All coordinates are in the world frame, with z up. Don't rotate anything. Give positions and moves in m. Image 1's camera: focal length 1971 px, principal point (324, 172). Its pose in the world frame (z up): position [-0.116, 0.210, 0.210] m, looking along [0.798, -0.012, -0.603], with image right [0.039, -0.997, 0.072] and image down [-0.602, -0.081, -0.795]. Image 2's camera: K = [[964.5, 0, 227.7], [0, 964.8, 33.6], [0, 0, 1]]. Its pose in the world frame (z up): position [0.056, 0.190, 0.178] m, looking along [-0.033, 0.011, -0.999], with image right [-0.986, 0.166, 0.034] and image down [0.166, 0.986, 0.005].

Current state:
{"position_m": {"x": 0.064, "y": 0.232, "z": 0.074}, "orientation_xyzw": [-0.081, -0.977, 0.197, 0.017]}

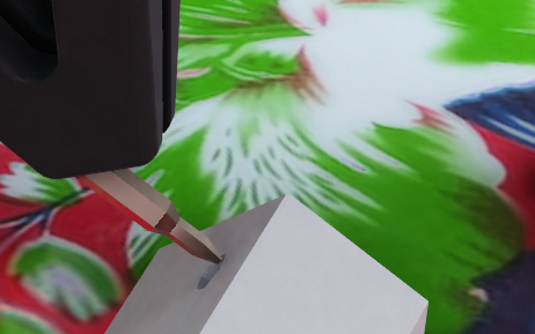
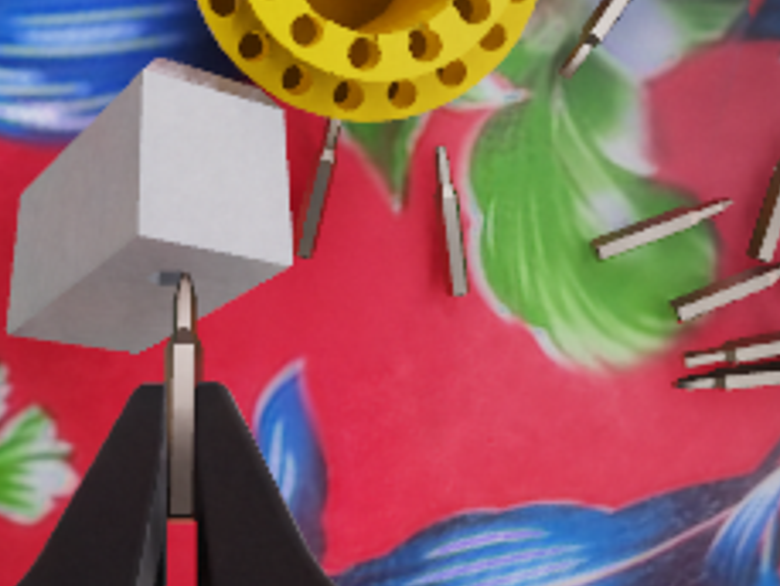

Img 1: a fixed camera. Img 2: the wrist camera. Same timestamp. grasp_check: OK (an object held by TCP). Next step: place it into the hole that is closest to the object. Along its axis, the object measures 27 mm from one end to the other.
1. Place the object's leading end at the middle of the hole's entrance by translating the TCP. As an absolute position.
{"x": 0.066, "y": 0.233, "z": 0.070}
